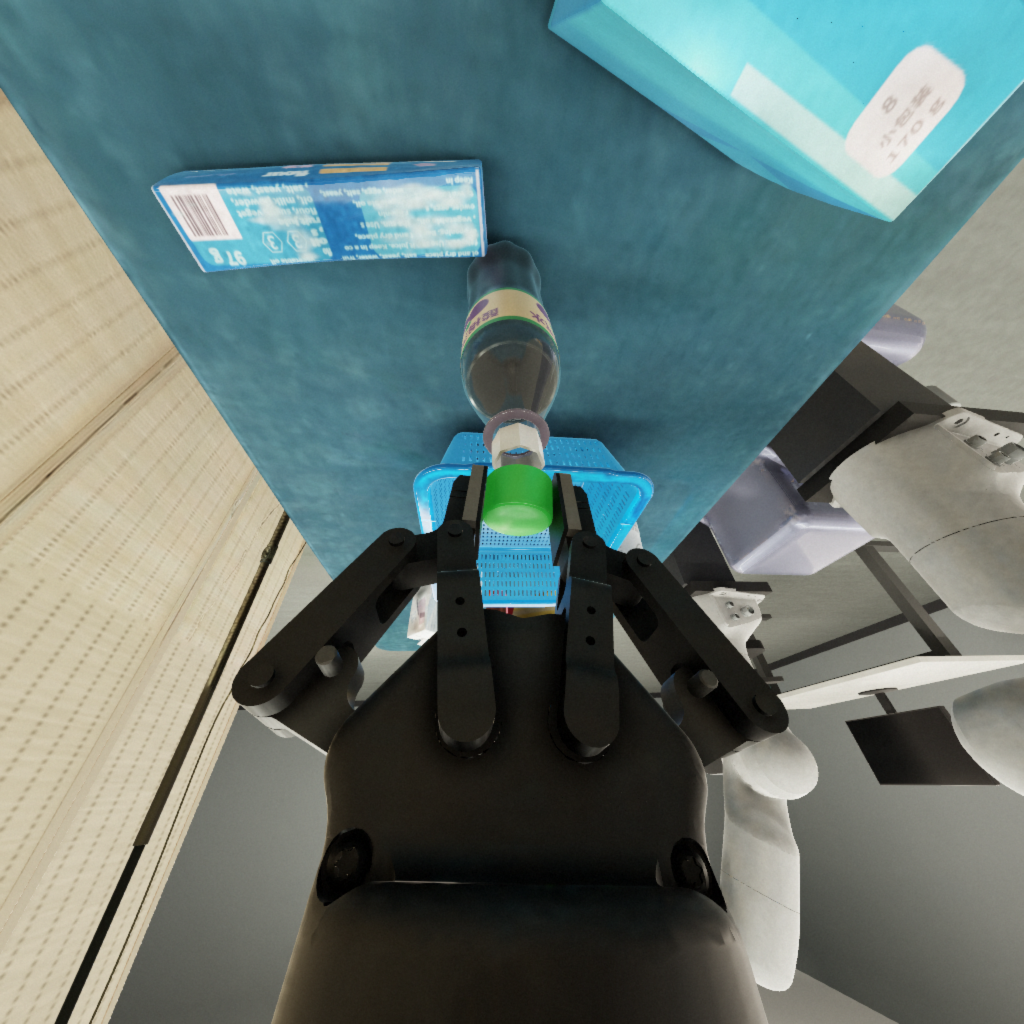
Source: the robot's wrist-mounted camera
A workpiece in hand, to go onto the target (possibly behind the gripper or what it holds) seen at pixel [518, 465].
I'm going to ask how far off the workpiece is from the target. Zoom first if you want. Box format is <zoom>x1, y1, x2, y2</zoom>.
<zoom>430, 400, 570, 540</zoom>
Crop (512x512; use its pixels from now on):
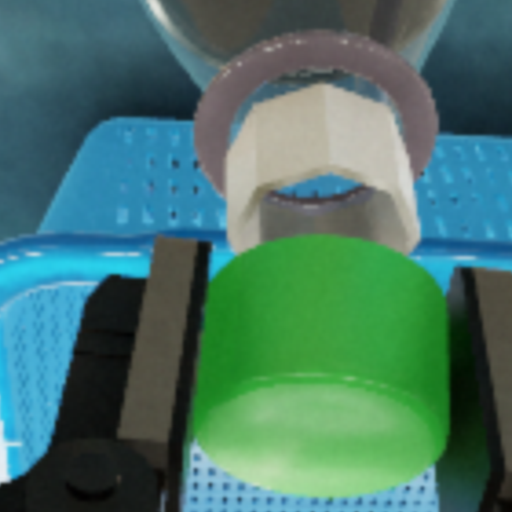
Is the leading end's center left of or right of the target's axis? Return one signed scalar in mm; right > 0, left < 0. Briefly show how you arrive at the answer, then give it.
Leading end at [325, 313], target at [324, 238]
Gap along the axis ≈ 11.5 mm
Pushed straight on, it lands at [320, 248]
Its miss has a component of 4.8 px left
Scale that way ≈ 7.62 px/mm
Offset = 4.8 / 7.62 = 0.6 mm
Answer: -0.6
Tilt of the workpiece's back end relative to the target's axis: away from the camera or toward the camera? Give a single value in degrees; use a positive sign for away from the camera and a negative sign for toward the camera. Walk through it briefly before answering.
Leading end at [325, 313]
10 mm back along its center line: [322, 379]
If it were straight, that would be at [330, 374]
The difference has a component of 5.3 px away from the camera
At about 5.21 px/mm, that's 5.3 / 5.21 = 1.0 mm
Its back end leans asin(1.0 / 10) = 6° that way, so its leading end points toward the camera
Answer: 6
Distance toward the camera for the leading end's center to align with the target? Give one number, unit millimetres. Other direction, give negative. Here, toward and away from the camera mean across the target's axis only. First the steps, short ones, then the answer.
Leading end at [325, 313], target at [324, 238]
Gap along the axis ≈ 11.5 mm
Pushed straight on, it lands at [320, 248]
Its miss has a component of 9.4 px away from the camera
Scale that way ≈ 5.46 px/mm
Offset = 9.4 / 5.46 = 1.7 mm
Answer: 1.7
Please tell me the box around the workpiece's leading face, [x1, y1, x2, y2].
[205, 235, 447, 379]
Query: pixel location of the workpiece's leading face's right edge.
[447, 313]
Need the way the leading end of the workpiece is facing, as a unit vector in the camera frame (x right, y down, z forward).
[0.05, -0.85, 0.52]
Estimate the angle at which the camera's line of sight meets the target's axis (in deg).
44 deg
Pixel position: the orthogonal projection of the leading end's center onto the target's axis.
[329, 303]
